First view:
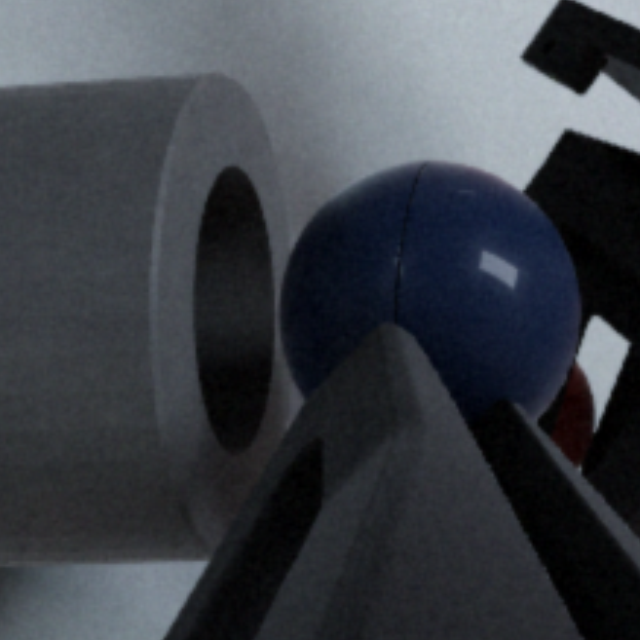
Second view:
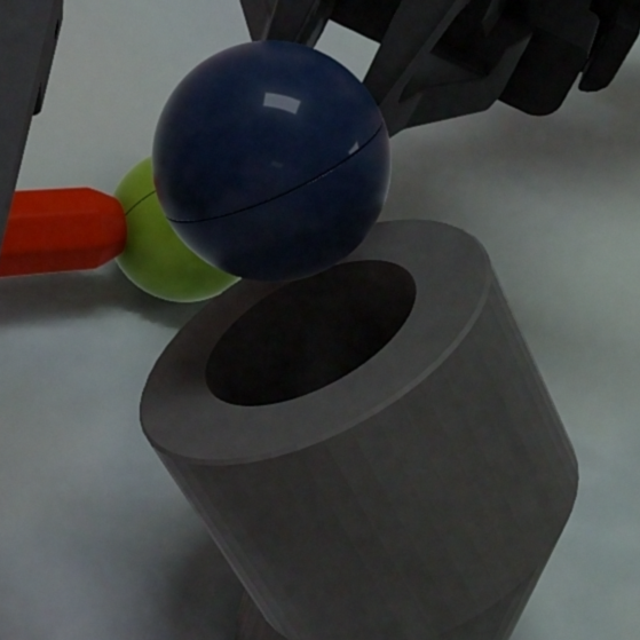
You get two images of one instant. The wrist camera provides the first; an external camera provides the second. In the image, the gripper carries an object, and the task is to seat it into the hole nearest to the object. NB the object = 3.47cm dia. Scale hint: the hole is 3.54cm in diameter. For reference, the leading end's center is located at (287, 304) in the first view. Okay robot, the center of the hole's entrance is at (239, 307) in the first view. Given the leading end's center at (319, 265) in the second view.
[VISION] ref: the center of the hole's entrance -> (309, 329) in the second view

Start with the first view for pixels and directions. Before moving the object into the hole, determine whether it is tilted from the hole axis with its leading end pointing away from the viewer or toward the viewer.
away

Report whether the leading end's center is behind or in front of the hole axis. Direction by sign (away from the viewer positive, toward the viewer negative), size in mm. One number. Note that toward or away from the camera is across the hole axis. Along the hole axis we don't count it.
-6

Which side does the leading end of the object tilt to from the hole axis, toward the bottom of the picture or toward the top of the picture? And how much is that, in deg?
up, 4.6°

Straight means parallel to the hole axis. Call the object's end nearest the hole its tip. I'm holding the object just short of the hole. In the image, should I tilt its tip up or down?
Down
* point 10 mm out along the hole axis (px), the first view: (317, 303)
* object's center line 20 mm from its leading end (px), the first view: (452, 310)
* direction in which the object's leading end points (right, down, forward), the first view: [-0.98, 0.00, 0.18]
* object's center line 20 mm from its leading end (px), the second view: (265, 146)
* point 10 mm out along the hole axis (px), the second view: (280, 277)
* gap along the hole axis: 8 mm
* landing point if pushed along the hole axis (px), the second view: (340, 305)
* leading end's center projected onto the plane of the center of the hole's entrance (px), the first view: (224, 307)

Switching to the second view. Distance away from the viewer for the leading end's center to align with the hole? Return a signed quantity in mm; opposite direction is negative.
-2

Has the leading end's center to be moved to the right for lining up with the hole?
no
